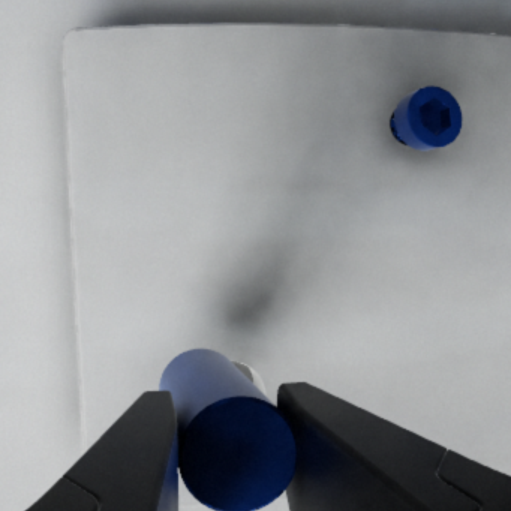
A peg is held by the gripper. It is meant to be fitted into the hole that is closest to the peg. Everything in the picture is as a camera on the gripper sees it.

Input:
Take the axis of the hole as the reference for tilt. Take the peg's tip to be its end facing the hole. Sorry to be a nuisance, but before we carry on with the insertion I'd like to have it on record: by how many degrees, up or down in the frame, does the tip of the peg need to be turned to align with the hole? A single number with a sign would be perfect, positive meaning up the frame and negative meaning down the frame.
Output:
+2°
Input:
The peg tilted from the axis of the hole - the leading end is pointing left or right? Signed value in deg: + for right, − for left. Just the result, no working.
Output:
0
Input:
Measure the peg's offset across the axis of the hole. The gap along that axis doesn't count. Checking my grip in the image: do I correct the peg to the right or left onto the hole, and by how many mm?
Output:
Right, 7 mm
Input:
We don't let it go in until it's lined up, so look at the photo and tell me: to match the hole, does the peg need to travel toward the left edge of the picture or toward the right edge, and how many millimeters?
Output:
Toward the right edge, 7 mm
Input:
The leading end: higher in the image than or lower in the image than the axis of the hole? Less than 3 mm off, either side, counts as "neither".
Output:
higher
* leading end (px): (200, 389)
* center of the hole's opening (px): (227, 399)
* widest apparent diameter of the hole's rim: 78 px
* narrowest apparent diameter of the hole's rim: 74 px
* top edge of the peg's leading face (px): (200, 348)
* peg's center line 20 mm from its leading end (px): (212, 410)
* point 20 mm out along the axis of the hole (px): (242, 422)
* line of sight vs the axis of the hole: 15°
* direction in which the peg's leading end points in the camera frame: [0.00, -0.08, 1.00]
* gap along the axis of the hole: 14 mm
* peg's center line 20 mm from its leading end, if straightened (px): (212, 413)
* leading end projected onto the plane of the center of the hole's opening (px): (193, 375)
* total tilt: 2°
